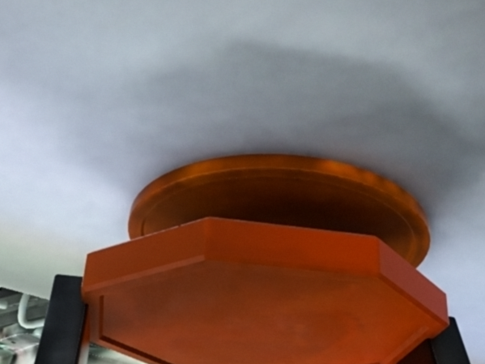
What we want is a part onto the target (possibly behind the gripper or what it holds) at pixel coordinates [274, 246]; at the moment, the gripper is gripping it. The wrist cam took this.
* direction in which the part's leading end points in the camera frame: [0.08, -0.88, 0.48]
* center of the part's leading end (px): [255, 298]
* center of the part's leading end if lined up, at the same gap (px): [270, 329]
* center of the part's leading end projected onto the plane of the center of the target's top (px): [260, 209]
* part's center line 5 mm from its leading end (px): [254, 322]
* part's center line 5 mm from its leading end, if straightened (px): [253, 322]
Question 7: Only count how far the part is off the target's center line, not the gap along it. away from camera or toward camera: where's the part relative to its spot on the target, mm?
toward camera, 17.0 mm
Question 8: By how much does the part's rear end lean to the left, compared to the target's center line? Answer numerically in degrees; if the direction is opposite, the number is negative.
-1
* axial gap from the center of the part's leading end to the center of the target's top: 19.3 mm
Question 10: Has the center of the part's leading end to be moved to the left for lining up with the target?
no
